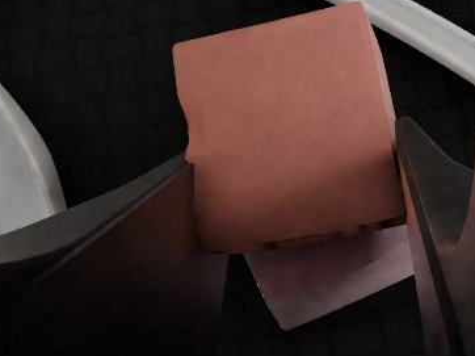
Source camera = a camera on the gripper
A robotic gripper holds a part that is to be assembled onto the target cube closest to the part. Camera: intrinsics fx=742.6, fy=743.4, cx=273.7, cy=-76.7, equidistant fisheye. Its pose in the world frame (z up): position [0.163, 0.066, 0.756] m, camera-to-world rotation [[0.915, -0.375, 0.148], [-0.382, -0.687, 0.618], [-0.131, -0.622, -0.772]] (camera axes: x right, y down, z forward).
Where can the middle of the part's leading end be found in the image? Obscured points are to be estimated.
(316, 150)
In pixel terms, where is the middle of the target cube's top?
(311, 202)
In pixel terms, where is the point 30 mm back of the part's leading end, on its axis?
(281, 128)
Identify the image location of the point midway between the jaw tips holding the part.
(308, 143)
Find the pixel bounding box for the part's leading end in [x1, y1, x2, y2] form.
[223, 46, 417, 253]
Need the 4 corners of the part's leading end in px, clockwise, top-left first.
(223, 81), (380, 46), (417, 222), (250, 253)
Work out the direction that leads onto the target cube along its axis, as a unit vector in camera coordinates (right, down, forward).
[0.13, 0.62, 0.77]
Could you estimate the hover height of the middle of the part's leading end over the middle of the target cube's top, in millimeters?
6.7 mm
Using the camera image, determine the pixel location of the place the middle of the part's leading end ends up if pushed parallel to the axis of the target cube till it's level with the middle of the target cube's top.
(319, 162)
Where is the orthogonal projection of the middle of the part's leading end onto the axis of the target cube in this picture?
(308, 192)
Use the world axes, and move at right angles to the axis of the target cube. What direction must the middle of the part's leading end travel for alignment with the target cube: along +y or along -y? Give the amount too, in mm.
-y, 7.5 mm
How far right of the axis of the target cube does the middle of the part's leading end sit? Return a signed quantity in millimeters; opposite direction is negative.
+3.6
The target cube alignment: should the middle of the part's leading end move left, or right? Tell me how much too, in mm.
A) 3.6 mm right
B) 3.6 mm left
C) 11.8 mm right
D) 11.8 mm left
B
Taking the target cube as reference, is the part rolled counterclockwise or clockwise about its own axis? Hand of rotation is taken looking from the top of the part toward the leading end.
clockwise
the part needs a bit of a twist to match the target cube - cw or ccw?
ccw
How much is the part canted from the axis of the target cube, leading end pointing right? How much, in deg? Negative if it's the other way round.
+9
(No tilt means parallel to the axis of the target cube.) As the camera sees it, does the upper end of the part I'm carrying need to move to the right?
Yes
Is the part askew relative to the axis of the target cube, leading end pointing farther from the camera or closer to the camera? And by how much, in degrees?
farther, 12°
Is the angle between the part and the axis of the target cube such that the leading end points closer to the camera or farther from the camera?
farther
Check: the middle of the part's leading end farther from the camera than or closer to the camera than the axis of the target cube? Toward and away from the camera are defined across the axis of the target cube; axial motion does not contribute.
farther
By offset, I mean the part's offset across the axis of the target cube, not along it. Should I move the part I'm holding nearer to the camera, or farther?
I should move it nearer.
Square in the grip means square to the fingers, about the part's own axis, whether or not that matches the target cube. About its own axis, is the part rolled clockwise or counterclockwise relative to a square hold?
counterclockwise
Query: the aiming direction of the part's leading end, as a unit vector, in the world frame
[0.20, 0.18, -0.96]
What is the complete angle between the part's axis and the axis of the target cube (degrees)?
15°
